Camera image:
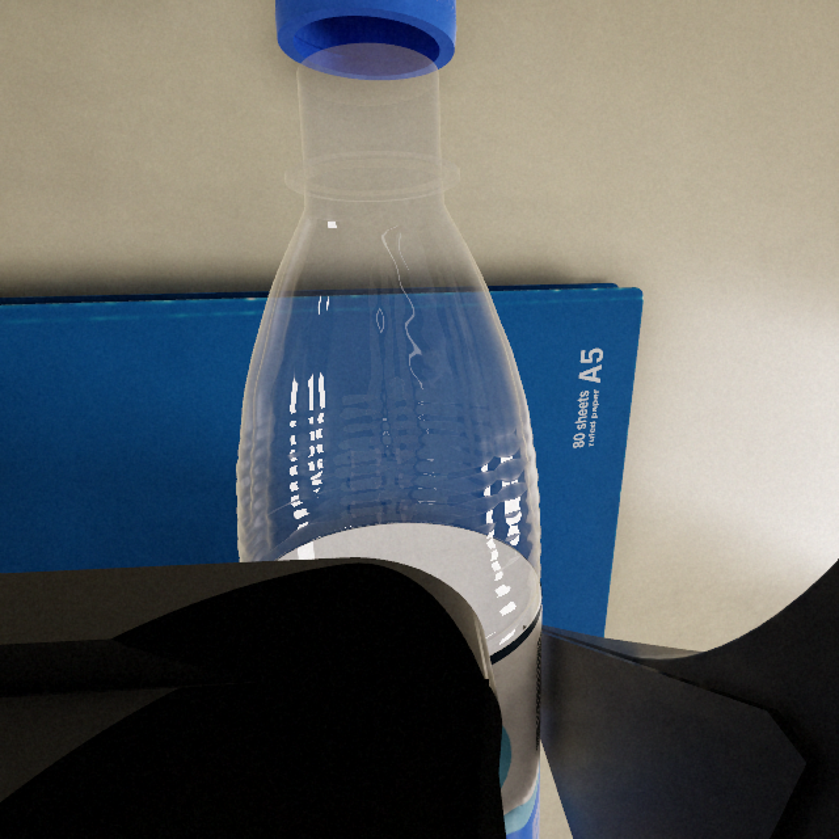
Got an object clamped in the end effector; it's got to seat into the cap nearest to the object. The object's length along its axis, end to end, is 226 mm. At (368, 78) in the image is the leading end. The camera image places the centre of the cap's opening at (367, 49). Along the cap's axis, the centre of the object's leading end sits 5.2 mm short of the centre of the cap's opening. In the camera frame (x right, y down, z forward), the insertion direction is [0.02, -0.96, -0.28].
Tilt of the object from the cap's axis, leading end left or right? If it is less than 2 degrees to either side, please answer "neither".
left
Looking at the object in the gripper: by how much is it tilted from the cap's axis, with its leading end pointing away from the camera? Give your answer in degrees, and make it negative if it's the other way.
5
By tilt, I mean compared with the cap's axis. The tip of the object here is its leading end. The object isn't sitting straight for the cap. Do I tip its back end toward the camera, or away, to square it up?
Away
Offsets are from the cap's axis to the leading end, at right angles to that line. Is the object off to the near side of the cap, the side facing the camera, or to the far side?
near
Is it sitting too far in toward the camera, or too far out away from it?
Too far in toward the camera
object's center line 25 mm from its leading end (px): (376, 226)
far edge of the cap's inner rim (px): (367, 75)
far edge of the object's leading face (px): (368, 105)
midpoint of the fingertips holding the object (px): (395, 644)
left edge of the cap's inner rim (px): (293, 44)
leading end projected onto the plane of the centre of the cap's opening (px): (368, 44)
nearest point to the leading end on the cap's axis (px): (367, 82)
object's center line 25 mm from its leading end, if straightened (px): (369, 227)
